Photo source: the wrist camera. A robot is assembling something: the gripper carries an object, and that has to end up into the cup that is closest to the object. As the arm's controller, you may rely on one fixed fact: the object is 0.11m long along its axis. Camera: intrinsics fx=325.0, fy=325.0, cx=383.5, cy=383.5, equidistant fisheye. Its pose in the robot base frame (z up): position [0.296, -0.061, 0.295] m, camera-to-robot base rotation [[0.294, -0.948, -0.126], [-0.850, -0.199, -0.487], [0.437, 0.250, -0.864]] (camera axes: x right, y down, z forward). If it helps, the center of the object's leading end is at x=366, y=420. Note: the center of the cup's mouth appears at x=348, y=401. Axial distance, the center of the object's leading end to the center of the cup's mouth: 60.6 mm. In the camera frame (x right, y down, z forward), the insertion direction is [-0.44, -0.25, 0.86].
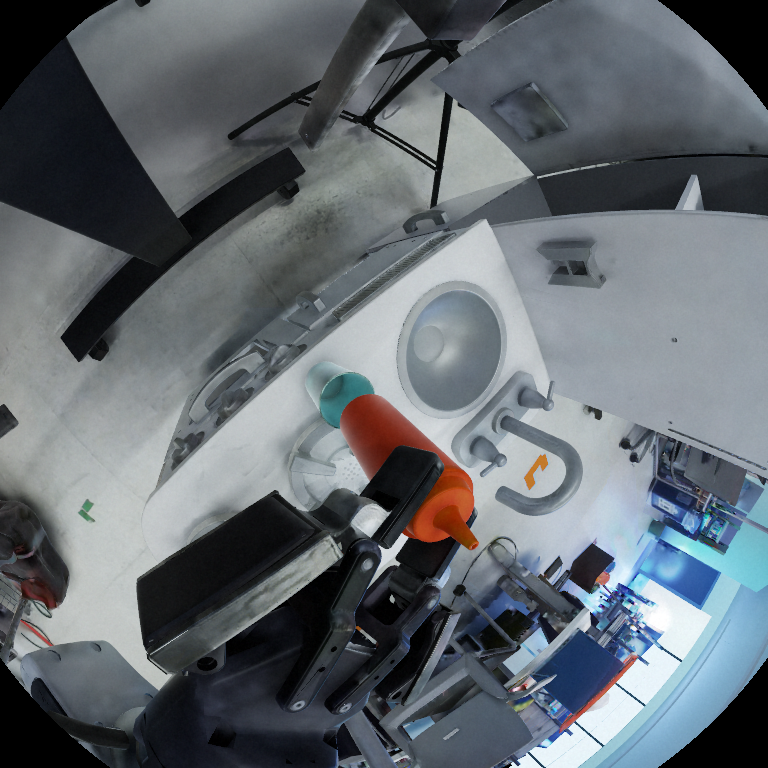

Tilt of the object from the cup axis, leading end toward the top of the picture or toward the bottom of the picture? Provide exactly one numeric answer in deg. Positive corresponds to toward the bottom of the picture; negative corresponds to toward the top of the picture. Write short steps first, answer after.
Leading end at x=366, y=420
50 mm back along its center line: x=401, y=462
If it were straight, that would be at x=408, y=456
The difference has a component of 5.0 px toward the bottom of the picture
At about 1.83 px/mm, that's 5.0 / 1.83 = 2.7 mm
Its back end leans asin(2.7 / 50) = 3° that way, so its leading end points toward the top of the picture
So: -3
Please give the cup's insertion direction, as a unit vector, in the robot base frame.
[0.00, 0.00, -1.00]
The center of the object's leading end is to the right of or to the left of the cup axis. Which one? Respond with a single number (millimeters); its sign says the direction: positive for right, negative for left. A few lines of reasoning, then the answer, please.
Leading end at x=366, y=420, cup at x=348, y=401
Gap along the axis ≈ 60.6 mm
Pushed straight in, it lands at x=335, y=392
Its miss has a component of 11.9 px left
Scale that way ≈ 1.23 px/mm
Offset = 11.9 / 1.23 = 9.7 mm
So: -9.7
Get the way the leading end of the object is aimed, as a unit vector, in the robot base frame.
[0.08, -0.05, -1.00]
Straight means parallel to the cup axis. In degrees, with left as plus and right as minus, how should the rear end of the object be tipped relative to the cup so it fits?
-4°
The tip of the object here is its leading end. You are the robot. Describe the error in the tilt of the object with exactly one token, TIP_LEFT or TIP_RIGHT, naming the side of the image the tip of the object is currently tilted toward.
TIP_RIGHT
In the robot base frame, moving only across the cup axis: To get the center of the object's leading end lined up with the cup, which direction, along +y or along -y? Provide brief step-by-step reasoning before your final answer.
Move right ≈ 9.6 mm, along [0.33, -0.95, 0.00]
Move toward the bottom of the picture ≈ 8.8 mm, along [-0.95, -0.33, 0.00]
y: 9.6 × -0.95 + 8.8 × -0.33 = -12.0 mm
So: -y
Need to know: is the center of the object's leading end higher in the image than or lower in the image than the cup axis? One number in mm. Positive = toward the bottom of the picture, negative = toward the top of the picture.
-8.8
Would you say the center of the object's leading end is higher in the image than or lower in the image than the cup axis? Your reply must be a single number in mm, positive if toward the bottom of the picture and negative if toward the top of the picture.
-8.8
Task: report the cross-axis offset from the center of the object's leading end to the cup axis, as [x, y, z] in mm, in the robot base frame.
[-5.2, -12.0, 0.0]
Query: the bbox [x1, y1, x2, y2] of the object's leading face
[339, 393, 392, 444]
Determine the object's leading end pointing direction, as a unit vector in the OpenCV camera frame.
[-0.37, -0.31, 0.88]
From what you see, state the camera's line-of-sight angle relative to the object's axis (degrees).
31°
